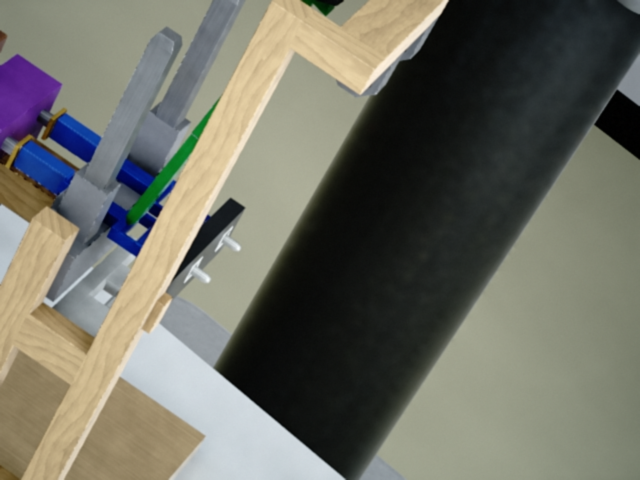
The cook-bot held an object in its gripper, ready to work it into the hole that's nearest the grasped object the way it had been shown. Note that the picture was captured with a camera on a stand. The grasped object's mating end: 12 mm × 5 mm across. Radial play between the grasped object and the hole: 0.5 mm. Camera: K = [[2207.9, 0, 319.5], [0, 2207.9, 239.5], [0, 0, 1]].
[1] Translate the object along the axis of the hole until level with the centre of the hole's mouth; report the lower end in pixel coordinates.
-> x=130, y=222
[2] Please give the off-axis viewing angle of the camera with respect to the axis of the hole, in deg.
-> 54.1°
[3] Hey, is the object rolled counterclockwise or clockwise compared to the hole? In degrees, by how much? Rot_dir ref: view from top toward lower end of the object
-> counterclockwise, 0.7°
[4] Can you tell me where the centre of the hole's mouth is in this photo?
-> x=139, y=226
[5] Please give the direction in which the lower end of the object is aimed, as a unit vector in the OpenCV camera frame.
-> [-0.55, 0.62, 0.57]
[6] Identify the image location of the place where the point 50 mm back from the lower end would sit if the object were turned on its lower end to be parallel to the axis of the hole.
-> x=179, y=127
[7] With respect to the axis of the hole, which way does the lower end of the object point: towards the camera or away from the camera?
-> away
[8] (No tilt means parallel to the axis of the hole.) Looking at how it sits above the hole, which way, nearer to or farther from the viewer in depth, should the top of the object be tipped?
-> Away from the viewer
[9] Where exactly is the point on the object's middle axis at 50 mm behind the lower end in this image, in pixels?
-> x=195, y=140
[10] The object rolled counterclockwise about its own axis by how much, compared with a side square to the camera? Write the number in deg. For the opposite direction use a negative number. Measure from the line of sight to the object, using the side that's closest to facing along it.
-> -4.3
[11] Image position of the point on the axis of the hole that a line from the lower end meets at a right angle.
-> x=141, y=223
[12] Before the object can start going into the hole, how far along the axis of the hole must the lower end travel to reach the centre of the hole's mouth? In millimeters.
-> 2 mm
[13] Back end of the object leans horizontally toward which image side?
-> Right
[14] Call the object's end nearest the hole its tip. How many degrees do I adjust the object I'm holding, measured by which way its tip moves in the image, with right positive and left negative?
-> 9.0°
